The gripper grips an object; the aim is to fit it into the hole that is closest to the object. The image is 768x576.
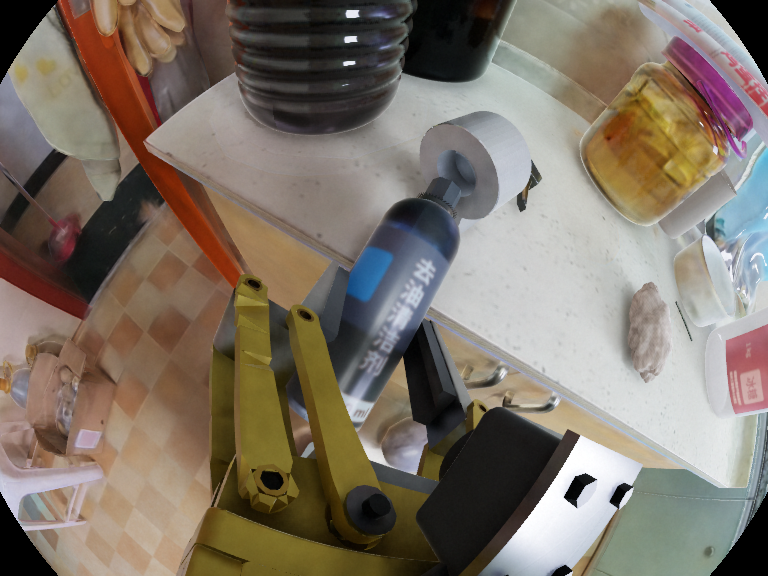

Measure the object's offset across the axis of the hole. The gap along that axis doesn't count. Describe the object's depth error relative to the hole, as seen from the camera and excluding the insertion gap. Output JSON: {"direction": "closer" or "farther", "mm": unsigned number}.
{"direction": "farther", "mm": 7.7}

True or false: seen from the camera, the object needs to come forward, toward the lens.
True

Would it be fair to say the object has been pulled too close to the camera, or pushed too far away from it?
pushed

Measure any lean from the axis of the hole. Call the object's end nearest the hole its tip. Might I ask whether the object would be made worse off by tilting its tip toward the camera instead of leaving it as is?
Yes

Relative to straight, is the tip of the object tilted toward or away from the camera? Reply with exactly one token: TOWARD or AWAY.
TOWARD

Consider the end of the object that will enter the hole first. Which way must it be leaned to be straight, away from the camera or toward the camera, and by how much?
Away from the camera, 5°

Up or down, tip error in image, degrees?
Up 26°

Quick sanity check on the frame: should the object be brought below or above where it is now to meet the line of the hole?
Above
